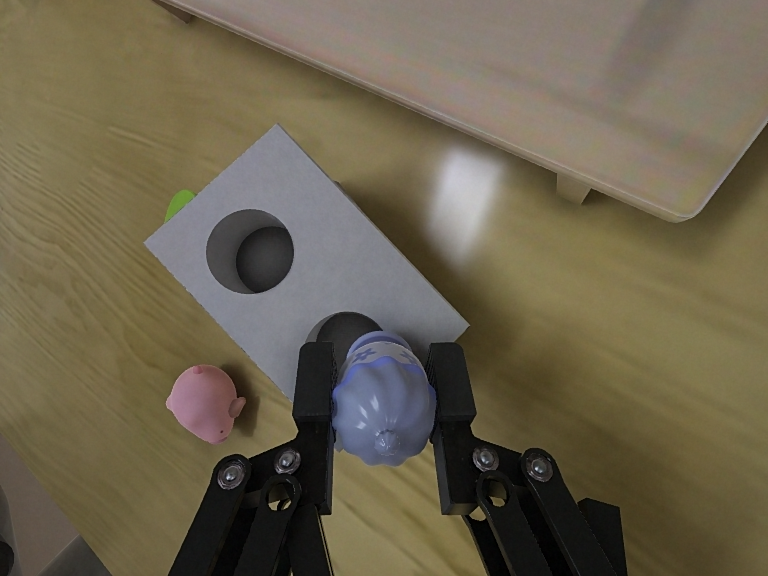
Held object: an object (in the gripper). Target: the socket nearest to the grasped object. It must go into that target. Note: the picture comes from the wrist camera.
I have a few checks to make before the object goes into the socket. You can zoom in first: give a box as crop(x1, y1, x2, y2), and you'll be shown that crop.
crop(270, 280, 520, 530)
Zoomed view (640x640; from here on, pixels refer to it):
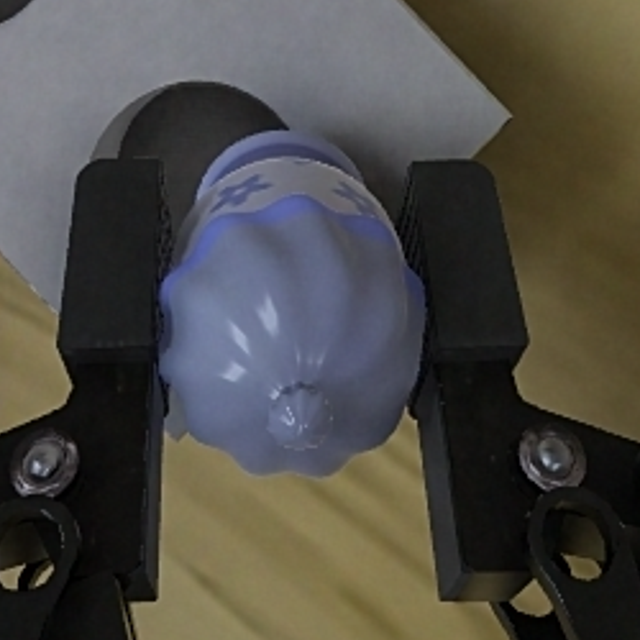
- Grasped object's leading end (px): x=282, y=212
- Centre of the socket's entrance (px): x=197, y=192
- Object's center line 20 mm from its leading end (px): x=289, y=292
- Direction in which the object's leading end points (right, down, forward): [-0.04, -0.18, 0.98]
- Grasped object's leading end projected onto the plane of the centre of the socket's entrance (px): x=281, y=206
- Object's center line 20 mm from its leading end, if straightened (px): x=286, y=244
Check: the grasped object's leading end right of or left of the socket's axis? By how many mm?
10.0 mm right
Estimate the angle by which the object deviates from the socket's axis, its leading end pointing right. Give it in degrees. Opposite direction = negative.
-1
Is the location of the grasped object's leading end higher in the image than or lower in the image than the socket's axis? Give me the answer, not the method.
Lower
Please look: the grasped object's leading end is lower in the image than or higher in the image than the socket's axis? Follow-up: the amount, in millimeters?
1.7 mm lower
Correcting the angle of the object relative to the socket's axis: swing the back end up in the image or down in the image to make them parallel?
Up
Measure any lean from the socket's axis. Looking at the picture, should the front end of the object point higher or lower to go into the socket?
lower
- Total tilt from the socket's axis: 13°
